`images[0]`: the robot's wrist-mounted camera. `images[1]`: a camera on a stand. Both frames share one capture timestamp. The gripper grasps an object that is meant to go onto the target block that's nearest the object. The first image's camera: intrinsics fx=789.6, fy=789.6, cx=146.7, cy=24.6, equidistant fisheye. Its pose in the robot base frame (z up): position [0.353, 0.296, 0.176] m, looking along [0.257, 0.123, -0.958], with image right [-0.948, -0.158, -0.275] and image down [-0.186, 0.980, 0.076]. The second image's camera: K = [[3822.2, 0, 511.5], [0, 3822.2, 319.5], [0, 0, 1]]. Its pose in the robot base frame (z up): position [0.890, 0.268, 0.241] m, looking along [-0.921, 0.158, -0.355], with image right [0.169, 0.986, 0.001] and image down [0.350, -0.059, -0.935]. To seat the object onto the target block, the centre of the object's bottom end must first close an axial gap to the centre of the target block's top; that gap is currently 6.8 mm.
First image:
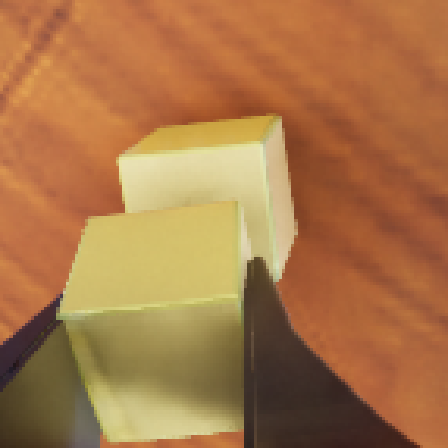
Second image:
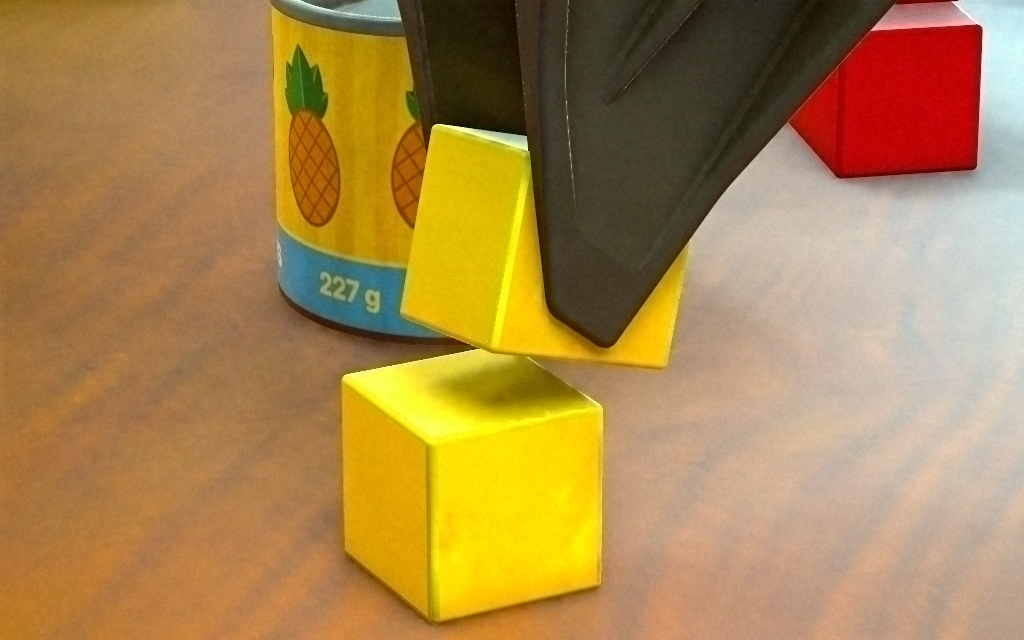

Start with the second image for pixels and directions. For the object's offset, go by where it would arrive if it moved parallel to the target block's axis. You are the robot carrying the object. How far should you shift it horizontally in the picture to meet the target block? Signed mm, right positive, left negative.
-9 mm
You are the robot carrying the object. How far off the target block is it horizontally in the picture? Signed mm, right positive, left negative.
+9 mm
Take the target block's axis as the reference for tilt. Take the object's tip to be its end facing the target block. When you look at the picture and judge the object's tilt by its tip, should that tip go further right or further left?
The tip should go further right.
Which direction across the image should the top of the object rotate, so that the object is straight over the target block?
Left
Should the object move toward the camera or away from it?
toward
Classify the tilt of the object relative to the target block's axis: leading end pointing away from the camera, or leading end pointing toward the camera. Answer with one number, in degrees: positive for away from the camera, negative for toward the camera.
-14.2
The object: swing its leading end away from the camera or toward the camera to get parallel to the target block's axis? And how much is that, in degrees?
Away, 14.2°
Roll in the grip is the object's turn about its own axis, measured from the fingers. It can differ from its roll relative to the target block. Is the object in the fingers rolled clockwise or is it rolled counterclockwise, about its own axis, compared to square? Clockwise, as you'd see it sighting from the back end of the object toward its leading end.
Counterclockwise
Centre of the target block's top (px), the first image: [198, 220]
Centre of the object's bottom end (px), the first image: [178, 273]
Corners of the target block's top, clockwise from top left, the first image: [114, 156], [263, 140], [282, 283], [137, 291]
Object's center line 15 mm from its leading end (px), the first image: [173, 322]
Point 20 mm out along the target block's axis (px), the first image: [173, 256]
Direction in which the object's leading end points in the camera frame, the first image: [0.10, -0.32, 0.94]
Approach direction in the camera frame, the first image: [0.28, -0.08, 0.96]
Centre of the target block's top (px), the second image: [470, 389]
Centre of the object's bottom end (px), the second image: [531, 344]
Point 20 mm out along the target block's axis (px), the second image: [470, 261]
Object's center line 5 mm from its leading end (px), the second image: [537, 310]
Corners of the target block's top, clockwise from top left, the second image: [337, 374], [508, 340], [606, 404], [429, 441]
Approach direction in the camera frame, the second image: [0.00, 0.93, 0.35]
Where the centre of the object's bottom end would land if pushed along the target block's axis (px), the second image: [531, 387]
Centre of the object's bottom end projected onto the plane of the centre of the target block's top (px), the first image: [187, 260]
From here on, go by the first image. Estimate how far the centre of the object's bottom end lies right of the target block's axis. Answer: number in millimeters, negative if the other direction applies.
-2
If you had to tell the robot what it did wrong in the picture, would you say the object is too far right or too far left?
I'd say it's too far left.
